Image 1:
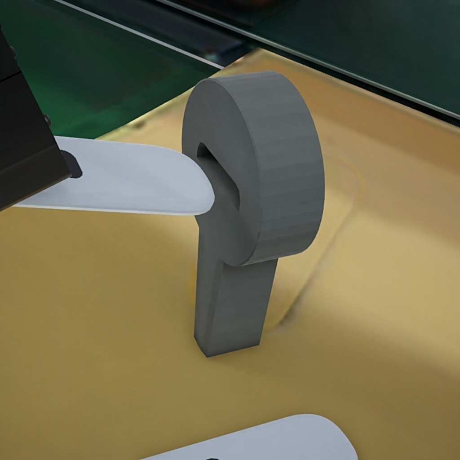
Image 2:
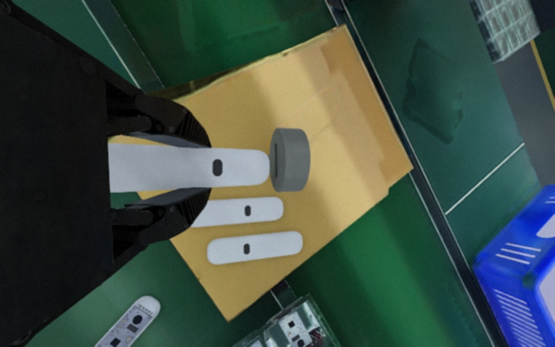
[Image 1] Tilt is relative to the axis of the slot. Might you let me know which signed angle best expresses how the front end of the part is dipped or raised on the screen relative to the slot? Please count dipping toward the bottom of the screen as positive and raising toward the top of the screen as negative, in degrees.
+12°
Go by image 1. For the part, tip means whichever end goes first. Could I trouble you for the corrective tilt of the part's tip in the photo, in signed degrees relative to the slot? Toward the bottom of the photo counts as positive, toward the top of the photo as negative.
-12°
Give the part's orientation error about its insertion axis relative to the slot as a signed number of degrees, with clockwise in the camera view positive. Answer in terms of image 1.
6°
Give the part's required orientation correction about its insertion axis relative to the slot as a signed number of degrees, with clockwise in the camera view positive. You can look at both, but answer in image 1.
-6°
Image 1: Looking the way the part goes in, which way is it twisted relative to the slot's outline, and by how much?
Clockwise, 6°
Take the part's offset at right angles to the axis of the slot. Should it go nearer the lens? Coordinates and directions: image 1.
No
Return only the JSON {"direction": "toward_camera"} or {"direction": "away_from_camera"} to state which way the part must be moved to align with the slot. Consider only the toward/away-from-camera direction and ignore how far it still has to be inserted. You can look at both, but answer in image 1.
{"direction": "away_from_camera"}
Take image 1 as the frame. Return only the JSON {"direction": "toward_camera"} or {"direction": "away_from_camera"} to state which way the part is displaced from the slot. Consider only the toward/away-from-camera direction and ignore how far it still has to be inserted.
{"direction": "toward_camera"}
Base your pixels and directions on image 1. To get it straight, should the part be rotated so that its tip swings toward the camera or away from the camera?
Toward the camera
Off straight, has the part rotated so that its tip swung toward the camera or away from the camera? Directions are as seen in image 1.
Away from the camera
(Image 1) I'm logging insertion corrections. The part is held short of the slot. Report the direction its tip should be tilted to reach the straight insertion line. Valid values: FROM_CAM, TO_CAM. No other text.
TO_CAM
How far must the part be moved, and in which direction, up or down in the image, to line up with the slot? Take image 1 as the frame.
2.3 mm up
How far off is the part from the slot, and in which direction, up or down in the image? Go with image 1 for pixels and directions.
2.3 mm down
